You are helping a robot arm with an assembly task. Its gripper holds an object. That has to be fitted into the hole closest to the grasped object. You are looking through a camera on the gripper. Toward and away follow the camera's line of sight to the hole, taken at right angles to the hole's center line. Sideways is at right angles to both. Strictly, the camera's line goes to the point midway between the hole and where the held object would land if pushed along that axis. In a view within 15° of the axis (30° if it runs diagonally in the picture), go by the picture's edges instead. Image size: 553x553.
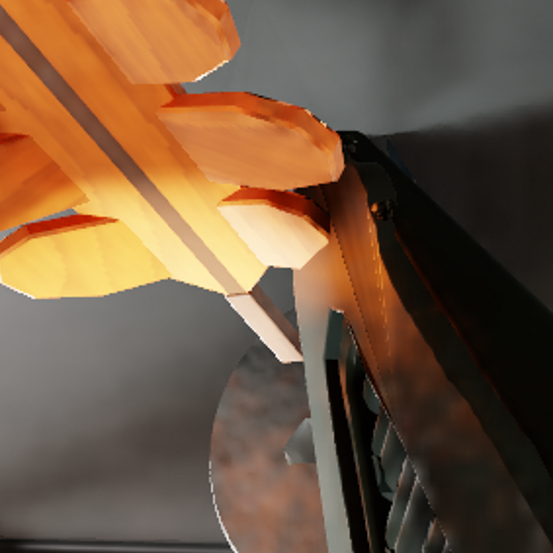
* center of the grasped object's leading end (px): (293, 351)
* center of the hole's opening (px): (364, 434)
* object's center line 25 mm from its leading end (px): (177, 216)
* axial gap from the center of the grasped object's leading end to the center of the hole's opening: 5.0 mm
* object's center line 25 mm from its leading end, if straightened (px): (162, 193)
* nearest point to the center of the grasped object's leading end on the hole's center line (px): (341, 407)
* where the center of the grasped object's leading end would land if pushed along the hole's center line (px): (316, 379)
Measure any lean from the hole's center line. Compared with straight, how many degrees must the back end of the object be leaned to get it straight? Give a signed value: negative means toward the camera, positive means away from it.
+6°
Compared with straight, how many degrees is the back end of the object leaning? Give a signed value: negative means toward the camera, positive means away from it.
-6°
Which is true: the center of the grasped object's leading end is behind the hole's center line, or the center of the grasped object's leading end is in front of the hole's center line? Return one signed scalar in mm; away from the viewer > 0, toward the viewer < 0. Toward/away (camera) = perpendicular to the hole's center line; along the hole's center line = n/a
7.0
